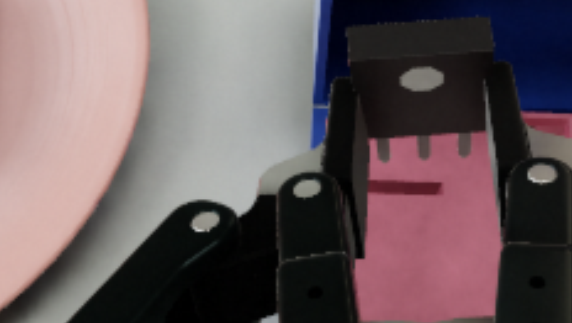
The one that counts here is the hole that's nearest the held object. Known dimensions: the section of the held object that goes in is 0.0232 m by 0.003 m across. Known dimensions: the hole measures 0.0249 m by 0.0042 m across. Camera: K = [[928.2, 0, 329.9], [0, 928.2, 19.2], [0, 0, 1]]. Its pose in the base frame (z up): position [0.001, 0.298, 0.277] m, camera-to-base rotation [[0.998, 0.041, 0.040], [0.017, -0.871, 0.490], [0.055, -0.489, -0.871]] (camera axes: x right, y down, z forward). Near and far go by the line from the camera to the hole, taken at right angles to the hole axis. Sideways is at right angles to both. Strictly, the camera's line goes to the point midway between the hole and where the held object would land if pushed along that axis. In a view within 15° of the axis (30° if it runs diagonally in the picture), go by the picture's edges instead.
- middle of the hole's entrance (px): [400, 187]
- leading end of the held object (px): [424, 158]
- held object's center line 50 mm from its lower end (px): [419, 48]
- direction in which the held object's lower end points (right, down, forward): [0.10, 0.59, 0.80]
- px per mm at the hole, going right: 3.5
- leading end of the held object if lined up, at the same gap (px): [416, 143]
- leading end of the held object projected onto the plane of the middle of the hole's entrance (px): [407, 202]
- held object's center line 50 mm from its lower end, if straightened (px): [458, 72]
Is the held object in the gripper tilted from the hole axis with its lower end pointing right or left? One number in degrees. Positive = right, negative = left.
+11
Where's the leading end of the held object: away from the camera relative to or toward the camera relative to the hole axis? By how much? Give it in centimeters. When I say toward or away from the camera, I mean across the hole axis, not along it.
toward, 0.3 cm
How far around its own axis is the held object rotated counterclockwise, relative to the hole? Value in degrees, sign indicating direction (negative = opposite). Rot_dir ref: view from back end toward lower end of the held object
+2
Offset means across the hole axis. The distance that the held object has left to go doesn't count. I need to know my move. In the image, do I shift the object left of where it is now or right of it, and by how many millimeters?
Left of it, 3 mm
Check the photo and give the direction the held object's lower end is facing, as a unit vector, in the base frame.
[0.16, -0.12, -0.98]
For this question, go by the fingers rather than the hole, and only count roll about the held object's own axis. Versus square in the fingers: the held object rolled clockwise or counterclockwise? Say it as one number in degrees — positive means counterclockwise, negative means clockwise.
+1
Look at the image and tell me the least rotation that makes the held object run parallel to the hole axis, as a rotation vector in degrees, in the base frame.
[7, 9, 0]
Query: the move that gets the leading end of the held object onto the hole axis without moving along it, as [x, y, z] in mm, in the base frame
[-1.9, 4.2, 0.0]
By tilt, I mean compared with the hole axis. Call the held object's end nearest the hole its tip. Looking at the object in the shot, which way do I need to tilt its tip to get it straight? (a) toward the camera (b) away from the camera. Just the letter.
b
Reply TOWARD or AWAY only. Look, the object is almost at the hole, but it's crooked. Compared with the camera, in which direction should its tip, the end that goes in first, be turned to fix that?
AWAY
